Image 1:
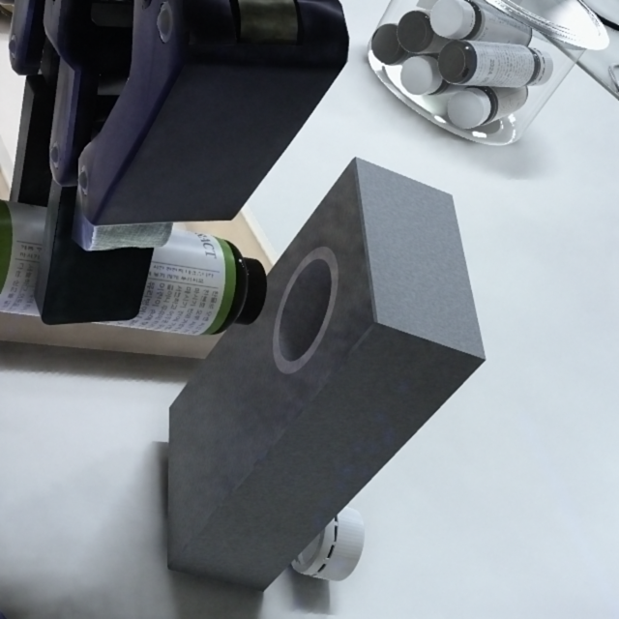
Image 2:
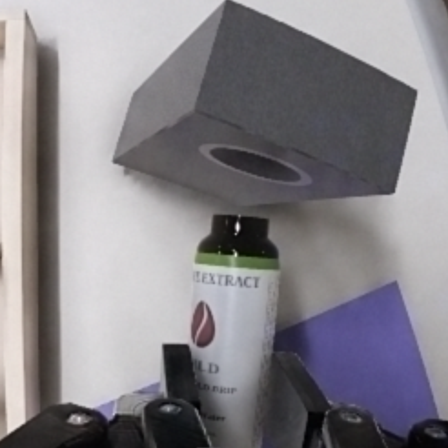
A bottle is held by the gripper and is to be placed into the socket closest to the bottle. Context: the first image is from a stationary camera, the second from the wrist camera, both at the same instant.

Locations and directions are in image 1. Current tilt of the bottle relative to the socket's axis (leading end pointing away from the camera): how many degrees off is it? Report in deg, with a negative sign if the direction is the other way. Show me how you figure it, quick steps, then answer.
If it were straight, the bottle would be seen about 69° from end-on
It's seen about 60° from end-on
Its rear end leans 69 - 60 = 9° nearer to the camera, so its leading end points further from the camera
Answer: 9
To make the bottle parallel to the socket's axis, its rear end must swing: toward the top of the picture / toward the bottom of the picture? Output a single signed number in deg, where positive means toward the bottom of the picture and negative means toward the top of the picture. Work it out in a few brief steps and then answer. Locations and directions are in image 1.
Leading end at (249, 291)
50 mm back along its center line: (53, 262)
If it were straight, that would be at (51, 225)
The difference has a component of 34.8 px toward the bottom of the picture
At about 4.52 px/mm, that's 34.8 / 4.52 = 7.7 mm
Its rear end leans asin(7.7 / 50) = 9° that way, so its leading end points toward the top of the picture
Answer: -9
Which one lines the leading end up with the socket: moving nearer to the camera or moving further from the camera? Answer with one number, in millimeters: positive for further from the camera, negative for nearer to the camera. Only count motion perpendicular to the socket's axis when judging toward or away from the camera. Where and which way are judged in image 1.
0.0
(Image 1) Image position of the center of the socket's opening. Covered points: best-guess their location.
(304, 309)
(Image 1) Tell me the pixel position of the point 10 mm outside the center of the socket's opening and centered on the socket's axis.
(268, 297)
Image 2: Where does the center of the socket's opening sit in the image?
(255, 165)
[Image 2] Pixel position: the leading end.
(240, 217)
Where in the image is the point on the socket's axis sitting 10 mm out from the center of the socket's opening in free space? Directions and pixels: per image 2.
(245, 199)
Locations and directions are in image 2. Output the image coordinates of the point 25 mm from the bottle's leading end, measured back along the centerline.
(233, 308)
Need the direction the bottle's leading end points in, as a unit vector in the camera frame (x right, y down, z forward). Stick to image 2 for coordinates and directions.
[0.07, -0.99, -0.12]
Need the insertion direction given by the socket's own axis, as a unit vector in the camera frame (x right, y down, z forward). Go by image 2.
[0.29, -0.95, -0.07]
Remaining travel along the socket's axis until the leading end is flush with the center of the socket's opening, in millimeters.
15.0 mm
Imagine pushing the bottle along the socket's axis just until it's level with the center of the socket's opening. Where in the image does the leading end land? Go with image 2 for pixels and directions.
(255, 165)
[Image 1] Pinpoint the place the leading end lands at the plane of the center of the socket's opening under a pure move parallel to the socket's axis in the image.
(304, 310)
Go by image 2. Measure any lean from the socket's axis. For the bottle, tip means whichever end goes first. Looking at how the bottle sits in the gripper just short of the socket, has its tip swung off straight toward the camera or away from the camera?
Its tip has swung 5° toward the camera.
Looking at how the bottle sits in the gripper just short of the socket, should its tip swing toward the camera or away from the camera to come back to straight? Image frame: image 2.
Its tip should swing 5° away from the camera.
